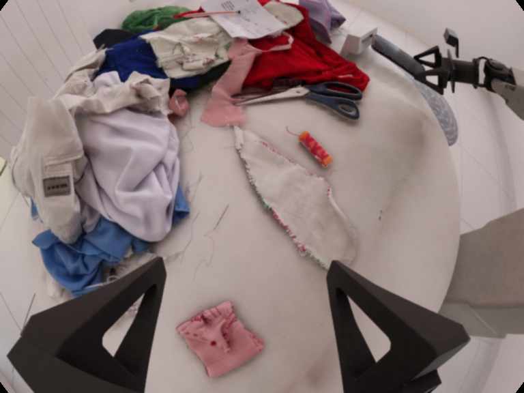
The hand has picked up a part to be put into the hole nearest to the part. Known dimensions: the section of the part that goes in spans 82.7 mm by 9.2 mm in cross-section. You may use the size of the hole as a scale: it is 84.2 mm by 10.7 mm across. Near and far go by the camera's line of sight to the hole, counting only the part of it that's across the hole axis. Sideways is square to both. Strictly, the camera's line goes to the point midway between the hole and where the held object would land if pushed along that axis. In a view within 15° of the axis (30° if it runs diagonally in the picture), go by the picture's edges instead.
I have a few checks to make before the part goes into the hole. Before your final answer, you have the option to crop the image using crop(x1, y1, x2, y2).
crop(350, 10, 460, 120)
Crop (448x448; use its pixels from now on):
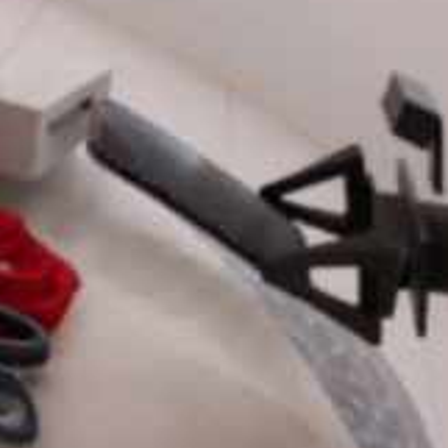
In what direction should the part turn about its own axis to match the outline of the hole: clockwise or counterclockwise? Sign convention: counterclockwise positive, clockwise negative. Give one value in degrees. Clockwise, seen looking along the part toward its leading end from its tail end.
-6
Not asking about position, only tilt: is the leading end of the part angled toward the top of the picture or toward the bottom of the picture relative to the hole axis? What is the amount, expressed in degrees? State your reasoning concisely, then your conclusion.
Leading end at (91, 122)
50 mm back along its center line: (163, 166)
If it were straight, that would be at (171, 150)
The difference has a component of 17.9 px toward the bottom of the picture
At about 1.57 px/mm, that's 17.9 / 1.57 = 11.4 mm
Its tail end leans asin(11.4 / 50) = 13° that way, so its leading end points toward the top of the picture
Answer: 13° up
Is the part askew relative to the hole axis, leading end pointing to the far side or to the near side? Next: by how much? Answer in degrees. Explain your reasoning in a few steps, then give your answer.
If it were straight, the part would be seen about 76° from end-on
It's seen about 98° from end-on
Its tail end leans 98 - 76 = 22° to the far side, so its leading end points to the near side
Answer: 22° to the near side
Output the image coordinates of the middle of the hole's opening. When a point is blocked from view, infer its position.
(70, 116)
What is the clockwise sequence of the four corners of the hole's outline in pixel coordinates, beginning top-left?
(47, 123), (92, 95), (90, 109), (45, 140)
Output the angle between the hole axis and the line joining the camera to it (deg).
74
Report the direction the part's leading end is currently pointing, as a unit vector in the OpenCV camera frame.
[-0.90, -0.43, -0.01]
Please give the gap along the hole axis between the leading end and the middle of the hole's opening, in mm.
13.2
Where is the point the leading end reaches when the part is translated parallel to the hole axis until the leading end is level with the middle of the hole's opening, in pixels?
(70, 115)
